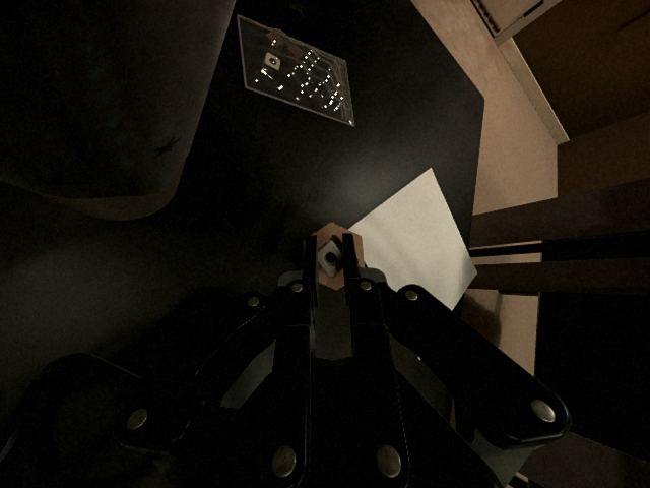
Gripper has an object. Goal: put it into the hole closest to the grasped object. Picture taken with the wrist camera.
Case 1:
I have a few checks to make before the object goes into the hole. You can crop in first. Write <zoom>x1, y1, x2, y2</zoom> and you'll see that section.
<zoom>270, 210, 380, 320</zoom>
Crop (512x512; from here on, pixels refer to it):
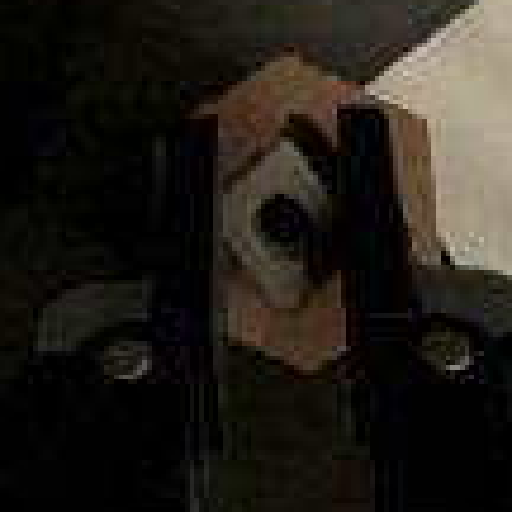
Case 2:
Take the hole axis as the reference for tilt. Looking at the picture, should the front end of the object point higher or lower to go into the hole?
lower
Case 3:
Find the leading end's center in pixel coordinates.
(282,215)
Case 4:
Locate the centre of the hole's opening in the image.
(296,212)
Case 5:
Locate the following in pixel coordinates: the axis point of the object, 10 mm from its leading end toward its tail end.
(282,222)
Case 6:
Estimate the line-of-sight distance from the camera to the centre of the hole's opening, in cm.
15.9 cm
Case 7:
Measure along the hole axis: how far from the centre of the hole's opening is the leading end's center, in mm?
Can't tell exactly from nearly end-on: probably 1 to 17 mm. A look from the side would help.
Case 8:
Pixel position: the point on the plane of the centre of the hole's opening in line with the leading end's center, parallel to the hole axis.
(282,215)
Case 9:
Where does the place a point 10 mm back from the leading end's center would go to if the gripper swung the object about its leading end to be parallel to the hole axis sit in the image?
(283,216)
